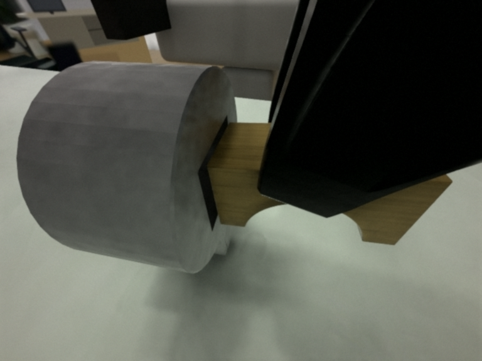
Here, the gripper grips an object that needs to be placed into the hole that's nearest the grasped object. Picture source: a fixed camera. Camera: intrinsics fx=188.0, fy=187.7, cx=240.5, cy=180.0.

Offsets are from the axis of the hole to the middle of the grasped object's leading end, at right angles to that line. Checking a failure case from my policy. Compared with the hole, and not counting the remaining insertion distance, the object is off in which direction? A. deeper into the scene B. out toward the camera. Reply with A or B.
A
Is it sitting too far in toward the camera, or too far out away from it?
Too far out away from it
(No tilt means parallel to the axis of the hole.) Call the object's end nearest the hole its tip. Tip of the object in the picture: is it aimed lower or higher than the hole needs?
lower
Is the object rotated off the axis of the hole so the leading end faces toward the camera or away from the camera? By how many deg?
Away, 2°
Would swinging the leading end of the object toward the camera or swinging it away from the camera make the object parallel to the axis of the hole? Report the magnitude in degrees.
Toward, 2°
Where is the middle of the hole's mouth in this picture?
(219, 173)
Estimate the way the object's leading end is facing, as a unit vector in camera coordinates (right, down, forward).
[-0.98, -0.08, 0.18]
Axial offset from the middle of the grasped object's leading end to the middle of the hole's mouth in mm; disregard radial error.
1 mm
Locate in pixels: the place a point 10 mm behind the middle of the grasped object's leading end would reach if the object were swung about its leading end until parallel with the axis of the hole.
(250, 175)
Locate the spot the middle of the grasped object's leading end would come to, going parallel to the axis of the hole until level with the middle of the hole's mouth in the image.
(221, 171)
